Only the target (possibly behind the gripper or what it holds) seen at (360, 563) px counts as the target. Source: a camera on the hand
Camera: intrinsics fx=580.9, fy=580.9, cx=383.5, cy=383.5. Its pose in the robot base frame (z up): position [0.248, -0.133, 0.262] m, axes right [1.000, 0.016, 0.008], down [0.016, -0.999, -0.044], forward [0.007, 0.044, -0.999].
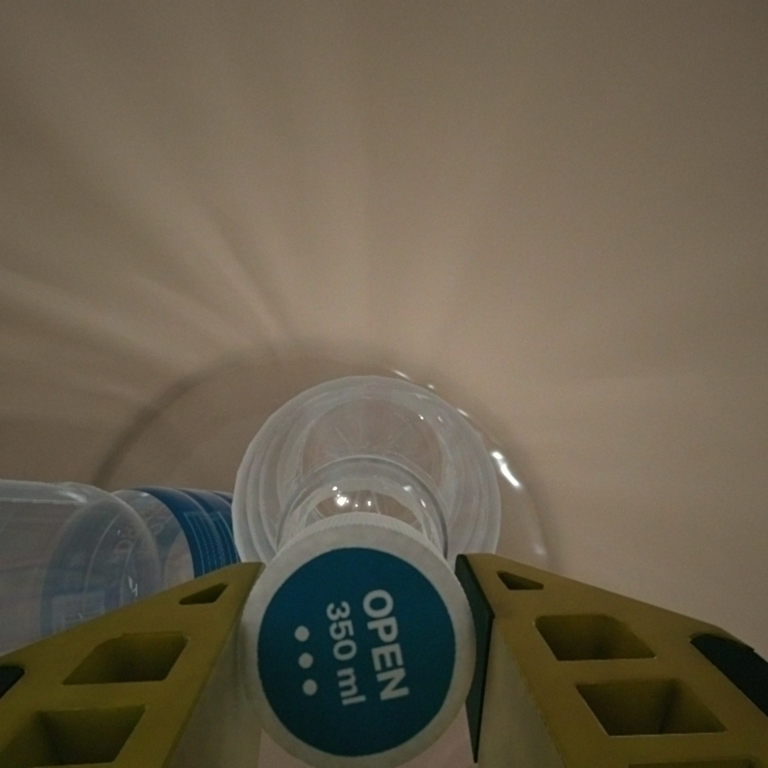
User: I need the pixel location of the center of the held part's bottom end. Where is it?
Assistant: (359, 617)

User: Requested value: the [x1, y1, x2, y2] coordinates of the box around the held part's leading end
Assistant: [256, 512, 461, 726]

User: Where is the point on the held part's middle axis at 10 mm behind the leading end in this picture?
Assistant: (357, 637)

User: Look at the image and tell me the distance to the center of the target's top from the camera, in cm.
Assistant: 9.4 cm

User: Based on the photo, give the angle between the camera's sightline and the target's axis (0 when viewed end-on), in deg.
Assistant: 14.7

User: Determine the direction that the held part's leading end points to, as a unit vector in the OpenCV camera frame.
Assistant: [-0.03, 0.13, 0.99]

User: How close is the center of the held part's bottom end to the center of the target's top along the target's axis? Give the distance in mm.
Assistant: Can't tell exactly from nearly end-on: about 0 to 11 mm. A side view would settle it.

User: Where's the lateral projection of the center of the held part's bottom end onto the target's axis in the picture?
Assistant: (359, 568)

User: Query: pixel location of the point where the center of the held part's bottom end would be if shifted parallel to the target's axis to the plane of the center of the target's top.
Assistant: (359, 609)

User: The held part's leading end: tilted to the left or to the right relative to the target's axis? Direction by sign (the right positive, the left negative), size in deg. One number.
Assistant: -0.5

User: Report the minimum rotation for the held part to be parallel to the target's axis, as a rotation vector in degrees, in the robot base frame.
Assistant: [5, -1, 0]

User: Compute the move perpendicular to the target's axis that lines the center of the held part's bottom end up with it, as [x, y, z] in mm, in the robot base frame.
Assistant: [-0.1, 7.0, 0.0]

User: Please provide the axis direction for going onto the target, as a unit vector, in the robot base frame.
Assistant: [0.00, 0.00, -1.00]

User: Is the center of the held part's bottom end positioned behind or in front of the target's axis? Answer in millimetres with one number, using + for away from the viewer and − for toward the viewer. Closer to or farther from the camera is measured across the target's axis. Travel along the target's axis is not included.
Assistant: +7

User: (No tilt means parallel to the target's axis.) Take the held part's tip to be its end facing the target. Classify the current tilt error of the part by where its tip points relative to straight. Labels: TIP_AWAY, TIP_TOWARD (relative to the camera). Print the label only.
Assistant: TIP_AWAY

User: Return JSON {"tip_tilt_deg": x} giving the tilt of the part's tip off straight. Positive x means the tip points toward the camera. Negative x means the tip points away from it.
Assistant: {"tip_tilt_deg": -4.9}

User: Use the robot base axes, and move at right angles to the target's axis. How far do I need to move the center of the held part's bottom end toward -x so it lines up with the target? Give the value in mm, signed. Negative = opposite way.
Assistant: 0

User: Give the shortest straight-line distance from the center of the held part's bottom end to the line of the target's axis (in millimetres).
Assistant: 7
